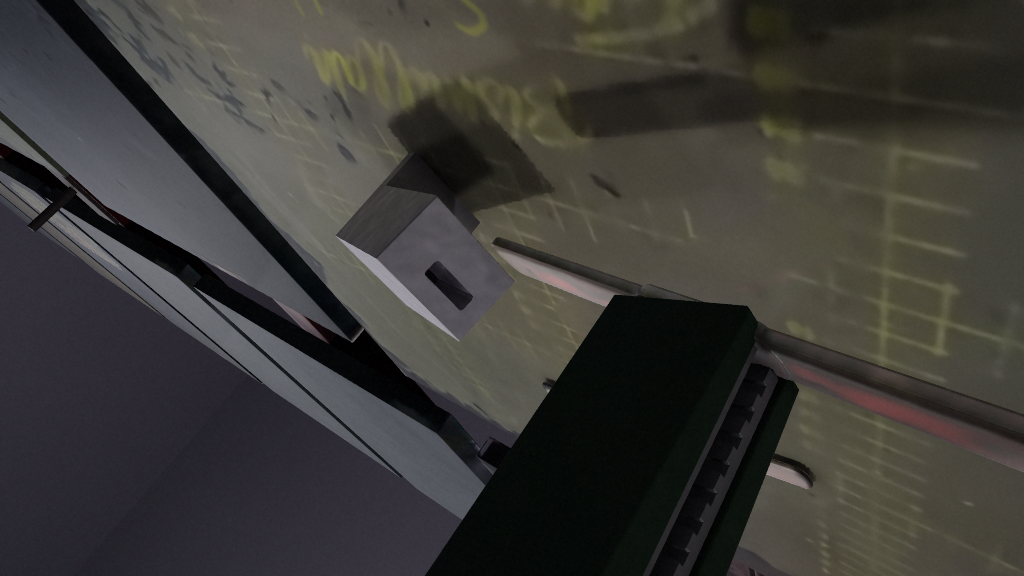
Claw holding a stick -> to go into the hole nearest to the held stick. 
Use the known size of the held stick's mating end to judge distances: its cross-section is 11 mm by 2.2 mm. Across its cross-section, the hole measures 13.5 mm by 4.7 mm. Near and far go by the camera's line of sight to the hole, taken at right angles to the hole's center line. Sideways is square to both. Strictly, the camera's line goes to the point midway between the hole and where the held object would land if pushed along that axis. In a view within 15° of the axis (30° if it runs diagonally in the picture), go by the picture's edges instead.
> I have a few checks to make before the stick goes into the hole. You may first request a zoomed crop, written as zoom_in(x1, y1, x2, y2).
zoom_in(400, 90, 670, 360)
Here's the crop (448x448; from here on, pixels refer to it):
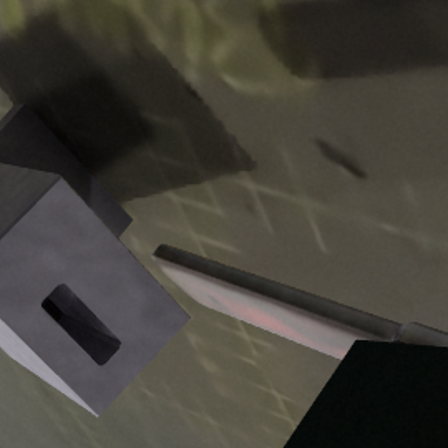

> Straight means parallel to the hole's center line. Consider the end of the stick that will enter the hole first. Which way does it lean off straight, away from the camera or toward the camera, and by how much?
Toward the camera, 9°

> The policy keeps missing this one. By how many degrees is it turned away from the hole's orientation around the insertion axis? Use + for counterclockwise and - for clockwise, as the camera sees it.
5°

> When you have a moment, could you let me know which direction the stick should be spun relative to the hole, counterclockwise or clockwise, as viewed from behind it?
Clockwise

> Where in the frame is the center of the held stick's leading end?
(172, 270)

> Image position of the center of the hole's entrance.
(82, 324)

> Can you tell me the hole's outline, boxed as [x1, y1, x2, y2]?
[39, 280, 123, 367]

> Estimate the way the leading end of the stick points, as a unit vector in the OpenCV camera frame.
[-0.53, -0.23, 0.82]

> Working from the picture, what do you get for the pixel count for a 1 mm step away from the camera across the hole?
6.5

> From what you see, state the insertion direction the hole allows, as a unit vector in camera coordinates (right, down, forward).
[-0.40, -0.17, 0.90]

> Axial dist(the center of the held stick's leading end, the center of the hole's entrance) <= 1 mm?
No

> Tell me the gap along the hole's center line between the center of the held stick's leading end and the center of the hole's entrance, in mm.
21.7

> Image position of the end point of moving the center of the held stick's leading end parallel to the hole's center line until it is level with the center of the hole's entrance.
(112, 251)
